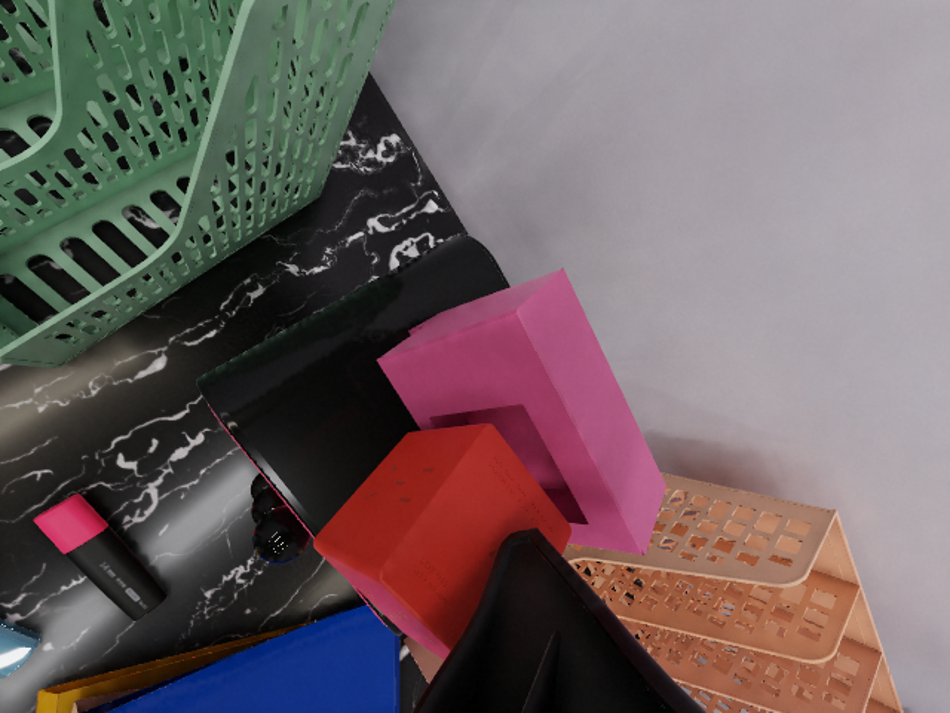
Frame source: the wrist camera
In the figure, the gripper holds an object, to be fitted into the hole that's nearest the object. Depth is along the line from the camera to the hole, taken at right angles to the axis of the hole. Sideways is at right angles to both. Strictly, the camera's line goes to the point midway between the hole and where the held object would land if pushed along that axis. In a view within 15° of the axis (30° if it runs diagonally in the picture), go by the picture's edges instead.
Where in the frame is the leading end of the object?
(485, 475)
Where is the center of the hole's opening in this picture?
(502, 467)
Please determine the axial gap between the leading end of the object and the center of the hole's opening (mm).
8.7 mm
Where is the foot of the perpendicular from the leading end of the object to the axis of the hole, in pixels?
(492, 480)
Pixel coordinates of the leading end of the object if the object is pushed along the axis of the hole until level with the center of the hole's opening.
(496, 461)
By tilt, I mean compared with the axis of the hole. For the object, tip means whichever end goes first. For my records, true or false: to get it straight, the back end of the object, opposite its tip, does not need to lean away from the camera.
True
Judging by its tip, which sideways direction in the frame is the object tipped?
Left
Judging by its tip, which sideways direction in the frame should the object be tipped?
Right
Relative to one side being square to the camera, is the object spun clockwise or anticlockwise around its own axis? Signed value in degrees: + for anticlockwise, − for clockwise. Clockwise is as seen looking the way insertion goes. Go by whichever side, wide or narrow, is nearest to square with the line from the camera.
-33
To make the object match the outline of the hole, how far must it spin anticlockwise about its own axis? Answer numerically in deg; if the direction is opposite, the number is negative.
-3
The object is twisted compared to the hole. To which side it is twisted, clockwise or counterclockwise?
Counterclockwise
